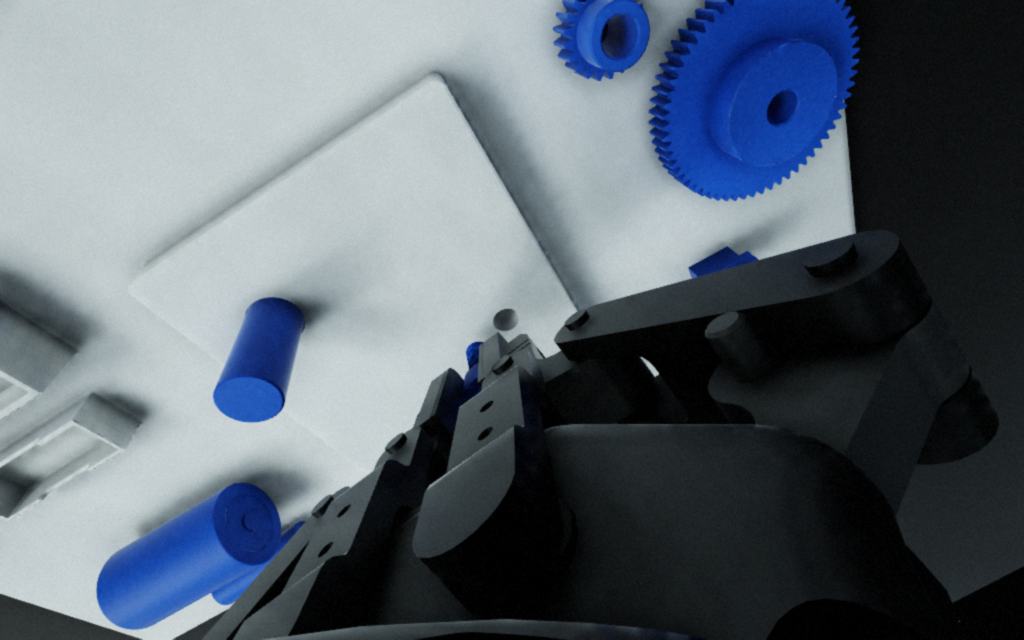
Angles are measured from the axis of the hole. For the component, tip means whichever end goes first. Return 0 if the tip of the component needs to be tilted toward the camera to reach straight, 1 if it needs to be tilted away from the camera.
0
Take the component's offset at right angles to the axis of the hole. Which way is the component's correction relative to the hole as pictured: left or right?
Right
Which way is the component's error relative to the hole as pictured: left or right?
Left
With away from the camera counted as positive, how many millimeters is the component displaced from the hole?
4.5 mm
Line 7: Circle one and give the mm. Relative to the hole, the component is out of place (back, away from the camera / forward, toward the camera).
Back, away from the camera, 4.5 mm
